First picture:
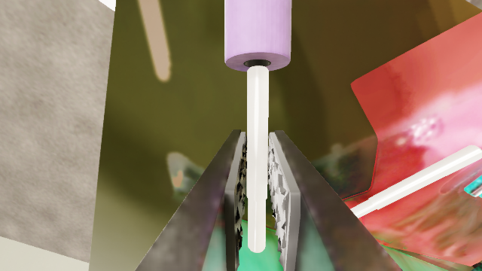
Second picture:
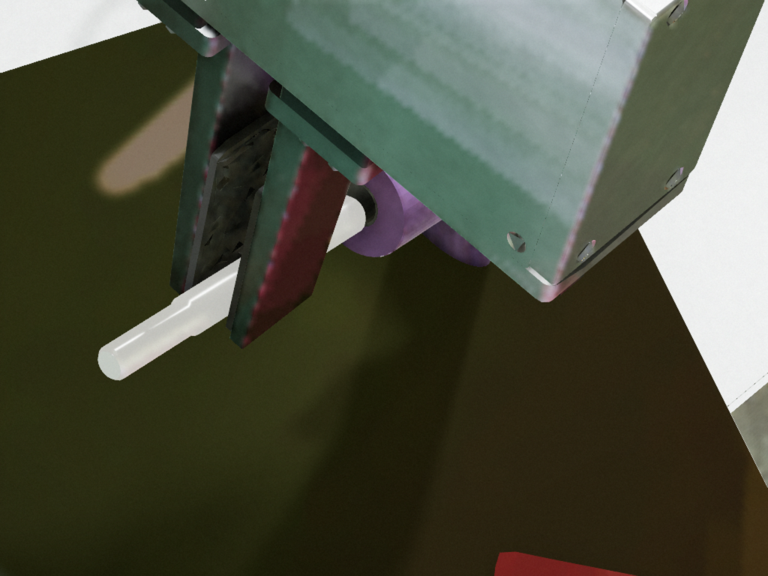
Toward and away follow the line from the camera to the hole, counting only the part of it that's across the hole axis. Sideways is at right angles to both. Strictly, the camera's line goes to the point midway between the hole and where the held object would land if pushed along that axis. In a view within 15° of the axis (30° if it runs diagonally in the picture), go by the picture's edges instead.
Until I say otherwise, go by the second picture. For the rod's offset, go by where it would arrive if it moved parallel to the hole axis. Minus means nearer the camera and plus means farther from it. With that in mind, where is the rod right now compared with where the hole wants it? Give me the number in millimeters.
+1.4 mm
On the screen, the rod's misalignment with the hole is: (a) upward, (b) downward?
(b) downward
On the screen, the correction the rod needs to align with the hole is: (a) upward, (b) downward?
(a) upward
